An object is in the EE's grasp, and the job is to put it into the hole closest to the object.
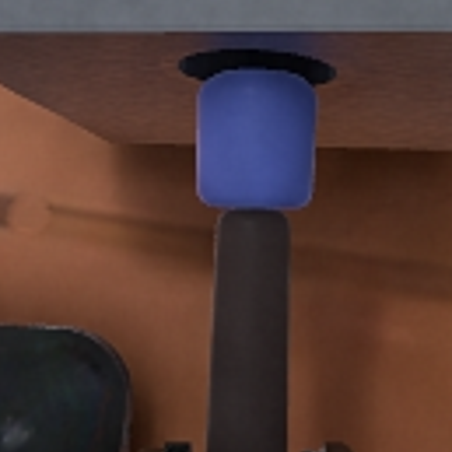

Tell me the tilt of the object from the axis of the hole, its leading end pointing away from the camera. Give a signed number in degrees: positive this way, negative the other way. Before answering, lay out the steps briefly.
If it were straight, the object would be seen about 76° from end-on
It's seen about 80° from end-on
Its back end leans 80 - 76 = 4° away from the camera, so its leading end points towards the camera
Final answer: -4
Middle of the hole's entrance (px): (257, 71)
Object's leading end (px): (258, 75)
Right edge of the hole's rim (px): (337, 75)
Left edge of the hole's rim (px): (176, 66)
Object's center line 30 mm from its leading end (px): (249, 356)
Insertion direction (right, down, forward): [0.05, -0.97, 0.22]
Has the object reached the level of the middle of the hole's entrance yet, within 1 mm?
Yes
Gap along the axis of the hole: 0.3 mm
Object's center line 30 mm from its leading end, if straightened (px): (243, 358)
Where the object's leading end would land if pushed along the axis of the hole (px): (258, 72)
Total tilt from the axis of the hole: 5 degrees
